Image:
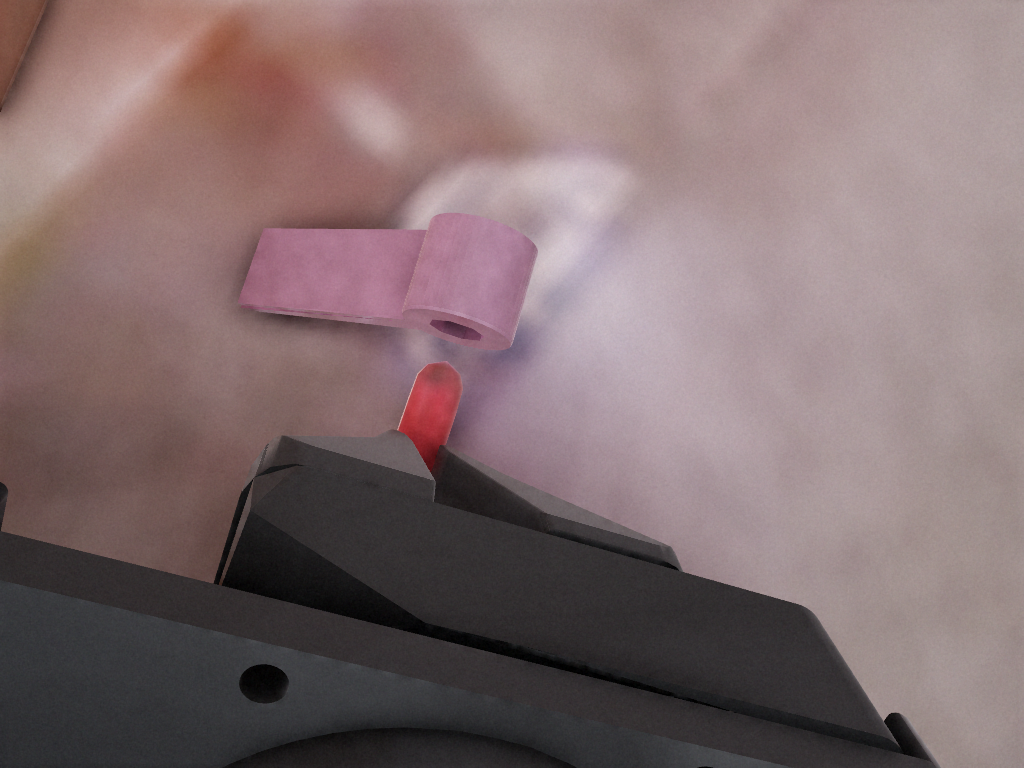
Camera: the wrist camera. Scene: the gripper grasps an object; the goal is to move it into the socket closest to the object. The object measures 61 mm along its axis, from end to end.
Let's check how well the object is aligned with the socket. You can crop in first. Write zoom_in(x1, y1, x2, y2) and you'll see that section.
zoom_in(350, 280, 530, 460)
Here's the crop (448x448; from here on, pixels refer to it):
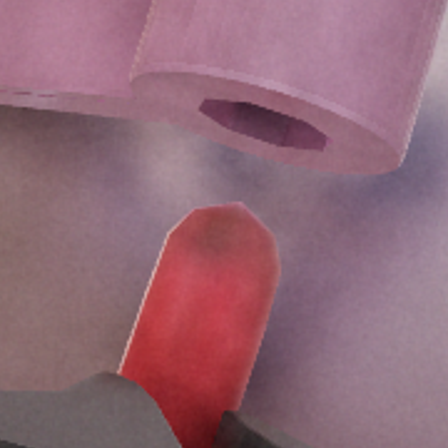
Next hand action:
Swing the object's tail end 15 deg toward the camera, pivoting on its leading end. Move the object 0.0040 m toward the camera. Then guide it straight in.
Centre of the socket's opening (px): (265, 125)
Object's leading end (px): (239, 201)
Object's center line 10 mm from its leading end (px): (201, 323)
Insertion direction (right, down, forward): [0.26, -0.94, 0.20]
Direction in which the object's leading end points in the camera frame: [0.30, -0.95, -0.05]
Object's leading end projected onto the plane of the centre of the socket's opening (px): (258, 136)
